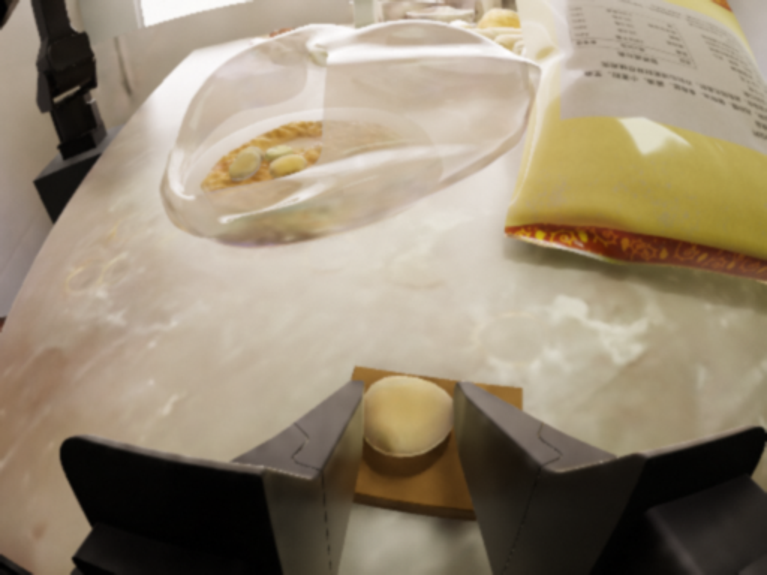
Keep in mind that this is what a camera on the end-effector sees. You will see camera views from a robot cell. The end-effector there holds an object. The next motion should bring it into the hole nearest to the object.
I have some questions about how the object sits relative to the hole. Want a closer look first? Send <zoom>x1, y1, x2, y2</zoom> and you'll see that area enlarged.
<zoom>320, 360, 500, 540</zoom>
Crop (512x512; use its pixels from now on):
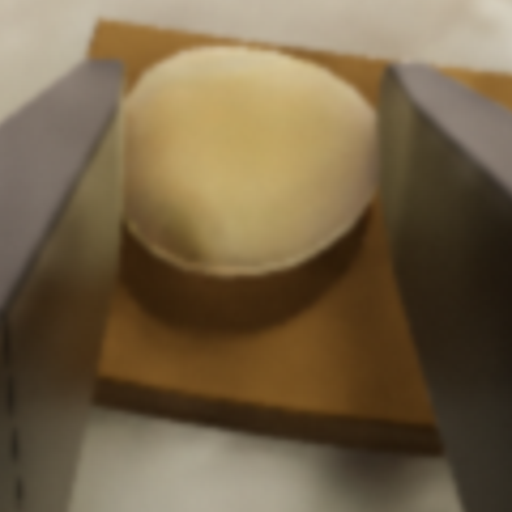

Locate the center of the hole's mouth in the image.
[236, 215]

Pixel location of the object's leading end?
[243, 179]

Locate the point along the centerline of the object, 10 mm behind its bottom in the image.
[250, 119]

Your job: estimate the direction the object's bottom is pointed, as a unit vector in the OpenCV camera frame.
[-0.03, 0.83, 0.56]

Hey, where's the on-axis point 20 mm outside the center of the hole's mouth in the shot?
[239, 134]

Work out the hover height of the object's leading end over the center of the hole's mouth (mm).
15.1

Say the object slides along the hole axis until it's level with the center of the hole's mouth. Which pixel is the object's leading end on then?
[239, 236]

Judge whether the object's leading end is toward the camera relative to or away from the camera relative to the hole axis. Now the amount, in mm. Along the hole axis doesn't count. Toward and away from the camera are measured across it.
2.6 mm toward

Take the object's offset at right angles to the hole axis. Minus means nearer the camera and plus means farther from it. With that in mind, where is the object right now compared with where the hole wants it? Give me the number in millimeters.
-2.6 mm

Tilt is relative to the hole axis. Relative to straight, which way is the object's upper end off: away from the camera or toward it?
Its upper end is off away from the camera.

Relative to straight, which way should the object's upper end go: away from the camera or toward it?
Its upper end should go toward the camera.
